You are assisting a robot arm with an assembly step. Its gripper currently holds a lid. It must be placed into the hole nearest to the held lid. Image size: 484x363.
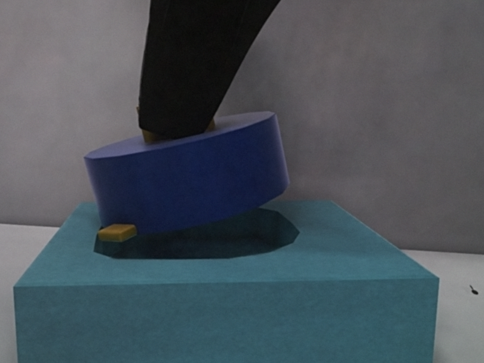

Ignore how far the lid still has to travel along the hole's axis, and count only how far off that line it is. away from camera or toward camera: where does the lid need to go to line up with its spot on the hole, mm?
toward camera, 8.3 mm
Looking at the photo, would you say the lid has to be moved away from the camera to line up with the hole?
No
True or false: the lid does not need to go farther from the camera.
True
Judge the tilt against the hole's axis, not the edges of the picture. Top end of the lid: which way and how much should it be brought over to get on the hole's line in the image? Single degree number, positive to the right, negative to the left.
13°
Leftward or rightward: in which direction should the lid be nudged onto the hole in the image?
Rightward
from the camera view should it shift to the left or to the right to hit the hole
to the right
